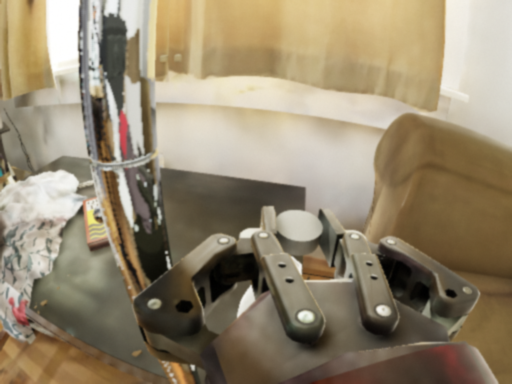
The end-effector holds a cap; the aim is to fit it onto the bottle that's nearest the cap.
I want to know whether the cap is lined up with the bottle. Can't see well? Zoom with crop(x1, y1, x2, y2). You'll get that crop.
crop(240, 200, 340, 300)
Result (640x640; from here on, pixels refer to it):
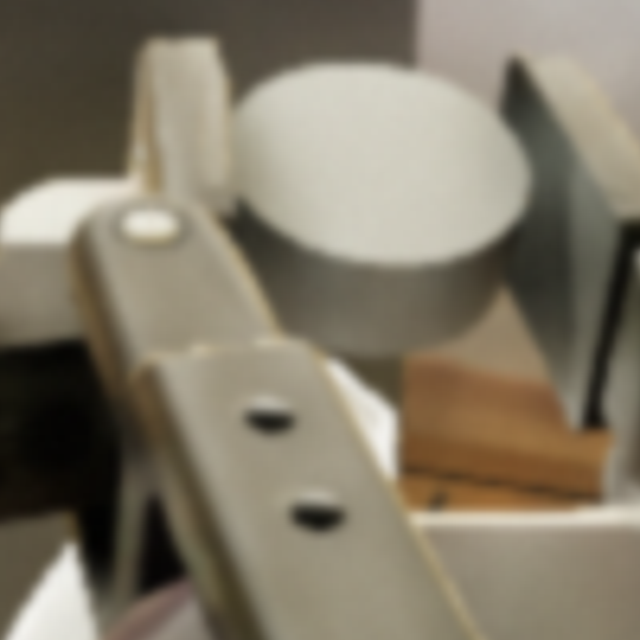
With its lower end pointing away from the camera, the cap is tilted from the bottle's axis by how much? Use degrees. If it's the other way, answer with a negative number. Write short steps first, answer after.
Lower end at x=359, y=248
10 mm back along its center line: x=374, y=172
If it were straight, that would be at x=375, y=168
The difference has a component of 4.6 px toward the camera
At about 5.99 px/mm, that's 4.6 / 5.99 = 0.8 mm
Its back end leans asin(0.8 / 10) = 5° that way, so its lower end points away from the camera
Final answer: +5
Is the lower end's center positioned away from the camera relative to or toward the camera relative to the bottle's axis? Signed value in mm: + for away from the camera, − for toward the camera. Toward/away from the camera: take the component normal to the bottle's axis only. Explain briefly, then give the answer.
Lower end at x=359, y=248, bottle at x=284, y=428
Gap along the axis ≈ 20.3 mm
Pushed straight on, it lands at x=329, y=395
Its miss has a component of 41.4 px away from the camera
Scale that way ≈ 6.49 px/mm
Offset = 41.4 / 6.49 = 6.4 mm
Final answer: +6.4
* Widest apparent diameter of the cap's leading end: 295 px
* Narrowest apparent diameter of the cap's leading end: 198 px
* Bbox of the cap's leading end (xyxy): [212, 154, 504, 355]
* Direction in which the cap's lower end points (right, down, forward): [-0.04, 0.84, 0.55]
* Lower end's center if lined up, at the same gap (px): x=311, y=281
